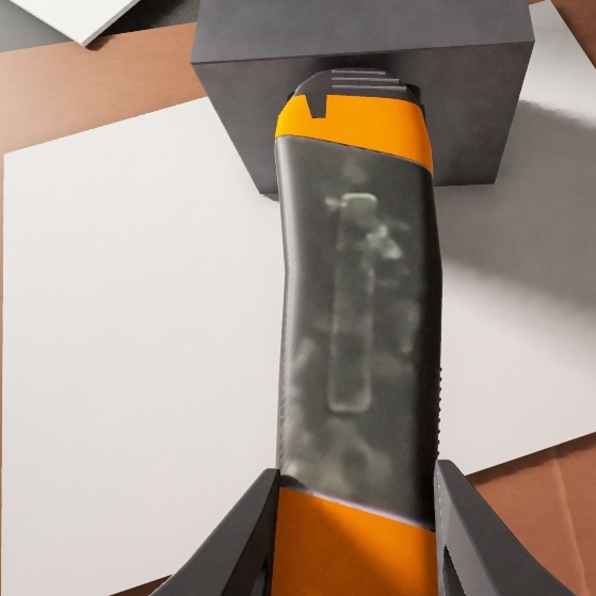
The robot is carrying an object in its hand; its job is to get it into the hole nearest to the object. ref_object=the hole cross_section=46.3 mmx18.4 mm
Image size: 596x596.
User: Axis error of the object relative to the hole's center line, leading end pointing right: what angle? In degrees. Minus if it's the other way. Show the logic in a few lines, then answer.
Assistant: Leading end at (354, 81)
50 mm back along its center line: (352, 212)
If it were straight, that would be at (354, 221)
The difference has a component of 1.5 px left
At about 3.61 px/mm, that's 1.5 / 3.61 = 0.4 mm
Its tail end leans asin(0.4 / 50) = 0° that way
Answer: 0
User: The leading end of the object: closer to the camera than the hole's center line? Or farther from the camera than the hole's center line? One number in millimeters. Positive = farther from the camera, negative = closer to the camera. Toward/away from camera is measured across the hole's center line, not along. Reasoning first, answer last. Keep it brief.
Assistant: Leading end at (354, 81), hole at (354, 102)
Gap along the axis ≈ 2.0 mm
Pushed straight in, it lands at (354, 76)
Its miss has a component of 26.0 px closer to the camera
Scale that way ≈ 2.02 px/mm
Offset = 26.0 / 2.02 = 12.9 mm
Answer: -12.9
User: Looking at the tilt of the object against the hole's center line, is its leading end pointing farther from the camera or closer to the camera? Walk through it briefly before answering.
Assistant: If it were straight, the object would be seen about 49° from end-on
It's seen about 43° from end-on
Its tail end leans 49 - 43 = 6° closer to the camera, so its leading end points farther from the camera
Answer: farther
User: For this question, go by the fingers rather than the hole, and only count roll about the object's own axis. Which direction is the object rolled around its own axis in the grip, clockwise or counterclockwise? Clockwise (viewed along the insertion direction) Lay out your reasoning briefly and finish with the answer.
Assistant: Across its leading end, its midline runs from (317, 81) to (391, 81)
Square in the fingers, that would run from (317, 81) to (391, 82)
So it's rolled about 2° counterclockwise
Answer: counterclockwise
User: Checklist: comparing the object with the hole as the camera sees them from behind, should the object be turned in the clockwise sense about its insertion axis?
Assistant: No
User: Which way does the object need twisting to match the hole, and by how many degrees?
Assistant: Counterclockwise, 4°
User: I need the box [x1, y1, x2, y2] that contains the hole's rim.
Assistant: [287, 82, 422, 121]
